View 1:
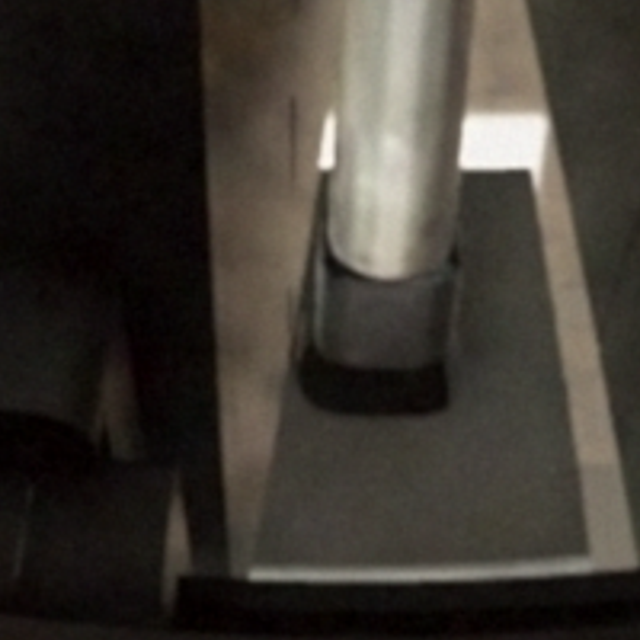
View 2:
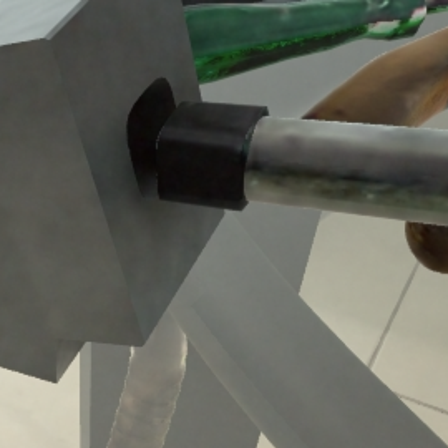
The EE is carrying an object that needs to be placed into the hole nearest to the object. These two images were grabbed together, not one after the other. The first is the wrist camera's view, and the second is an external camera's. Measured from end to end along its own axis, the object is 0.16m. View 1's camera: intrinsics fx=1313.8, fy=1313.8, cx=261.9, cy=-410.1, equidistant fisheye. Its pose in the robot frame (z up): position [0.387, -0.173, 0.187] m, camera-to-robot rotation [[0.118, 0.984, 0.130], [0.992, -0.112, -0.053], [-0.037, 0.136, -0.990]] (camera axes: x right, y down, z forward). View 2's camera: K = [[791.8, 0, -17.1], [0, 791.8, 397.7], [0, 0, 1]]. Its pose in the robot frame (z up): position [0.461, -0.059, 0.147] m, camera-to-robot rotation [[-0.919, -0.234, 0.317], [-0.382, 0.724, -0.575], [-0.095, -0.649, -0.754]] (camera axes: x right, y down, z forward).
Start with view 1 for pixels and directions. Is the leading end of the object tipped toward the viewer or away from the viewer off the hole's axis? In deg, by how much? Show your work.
Leading end at [383, 329]
30 mm back along its center line: [399, 120]
If it were straight, that would be at [411, 160]
The difference has a component of 41.5 px away from the viewer
At about 7.78 px/mm, that's 41.5 / 7.78 = 5.3 mm
Its tail end leans asin(5.3 / 30) = 10° that way, so its leading end points toward the viewer
Answer: Toward, 10°
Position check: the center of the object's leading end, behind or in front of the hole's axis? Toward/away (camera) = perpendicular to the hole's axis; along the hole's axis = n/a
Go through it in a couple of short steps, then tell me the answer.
View 1: leading end at [383, 329], hole at [379, 352]
View 2: leading end at [167, 150], hole at [155, 139]
Let g be the gap along the axis, d the offset away from view 1's camera, and s the offset to the right in view 1
s ≈ 0.0 mm
In view 1 it looks 2.7 mm out along the axis: 0.53 g + 0.85 d = 2.7
In view 2 it looks 1.9 mm out along the axis: 0.89 g + 0.14 d - 0.43 s = 1.9
Solving: g = 1.8 mm, d = 2.0 mm
Answer: Behind
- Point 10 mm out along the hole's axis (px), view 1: [387, 304]
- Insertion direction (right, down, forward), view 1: [-0.03, 0.90, 0.43]
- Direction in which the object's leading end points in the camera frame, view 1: [0.00, 0.97, 0.25]
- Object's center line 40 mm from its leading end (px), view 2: [440, 177]
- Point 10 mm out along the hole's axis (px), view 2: [214, 135]
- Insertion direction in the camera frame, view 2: [-0.78, -0.13, 0.61]
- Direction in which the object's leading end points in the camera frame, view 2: [-0.85, -0.24, 0.47]
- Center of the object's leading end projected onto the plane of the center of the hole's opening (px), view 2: [157, 151]
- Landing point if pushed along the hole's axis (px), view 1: [381, 337]
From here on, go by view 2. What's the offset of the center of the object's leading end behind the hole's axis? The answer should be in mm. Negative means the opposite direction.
0.6
